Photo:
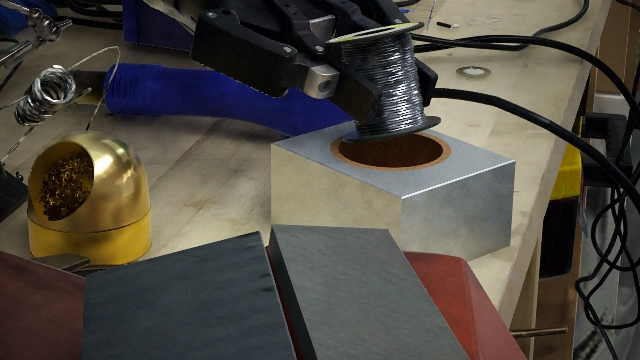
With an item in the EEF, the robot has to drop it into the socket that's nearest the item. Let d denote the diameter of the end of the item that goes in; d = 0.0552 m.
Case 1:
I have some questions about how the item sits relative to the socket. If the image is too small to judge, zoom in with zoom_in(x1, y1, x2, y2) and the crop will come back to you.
zoom_in(240, 10, 520, 290)
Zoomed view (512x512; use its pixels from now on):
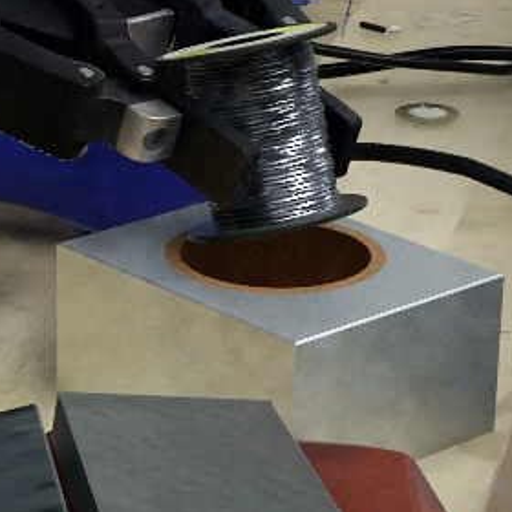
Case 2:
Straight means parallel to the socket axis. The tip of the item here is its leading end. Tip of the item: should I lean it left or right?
Left.
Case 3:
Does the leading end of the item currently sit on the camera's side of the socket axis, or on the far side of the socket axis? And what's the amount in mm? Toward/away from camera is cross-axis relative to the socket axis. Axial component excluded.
1 mm to the camera's side
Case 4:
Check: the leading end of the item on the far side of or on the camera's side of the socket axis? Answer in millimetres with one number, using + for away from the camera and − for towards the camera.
-1
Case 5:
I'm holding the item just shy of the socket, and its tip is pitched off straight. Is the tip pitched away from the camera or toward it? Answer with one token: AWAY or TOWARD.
TOWARD
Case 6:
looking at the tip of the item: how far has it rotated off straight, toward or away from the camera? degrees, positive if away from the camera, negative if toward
-11°
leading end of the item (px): (278, 221)
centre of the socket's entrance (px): (275, 253)
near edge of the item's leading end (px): (273, 235)
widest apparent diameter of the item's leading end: 183 px
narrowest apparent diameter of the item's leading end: 25 px
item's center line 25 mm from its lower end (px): (262, 139)
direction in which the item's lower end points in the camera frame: [0.20, 0.97, 0.16]
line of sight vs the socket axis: 70 deg
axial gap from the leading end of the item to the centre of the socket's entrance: 11 mm
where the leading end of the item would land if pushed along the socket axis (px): (277, 254)
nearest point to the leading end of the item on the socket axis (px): (276, 220)
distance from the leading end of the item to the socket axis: 1 mm
